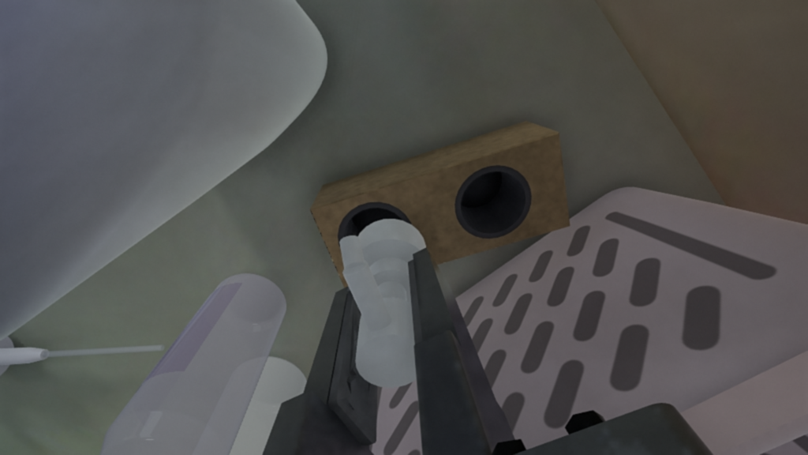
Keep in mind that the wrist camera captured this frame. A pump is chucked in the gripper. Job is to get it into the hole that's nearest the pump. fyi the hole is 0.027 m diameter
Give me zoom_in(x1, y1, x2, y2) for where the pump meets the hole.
zoom_in(240, 100, 540, 400)
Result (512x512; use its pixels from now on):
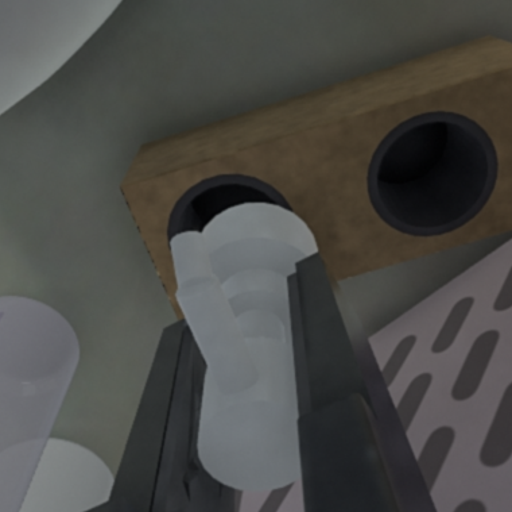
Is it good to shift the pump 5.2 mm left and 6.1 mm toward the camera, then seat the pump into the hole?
No. That move goes the wrong way. Move the pump 5.2 mm left and 6.1 mm away from the camera. Then slide it straight in.
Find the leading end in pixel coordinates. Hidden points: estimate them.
(256, 258)
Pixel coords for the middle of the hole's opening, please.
(233, 236)
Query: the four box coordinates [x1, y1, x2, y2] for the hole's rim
[177, 183, 288, 285]
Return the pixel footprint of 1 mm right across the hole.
4.1
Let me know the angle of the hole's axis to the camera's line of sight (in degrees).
25 degrees
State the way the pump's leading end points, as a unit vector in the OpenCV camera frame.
[-0.03, -0.39, 0.92]
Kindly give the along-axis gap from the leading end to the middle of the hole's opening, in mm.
23.2 mm
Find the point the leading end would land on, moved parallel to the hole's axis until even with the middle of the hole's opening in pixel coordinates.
(254, 213)
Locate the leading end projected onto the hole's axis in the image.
(231, 284)
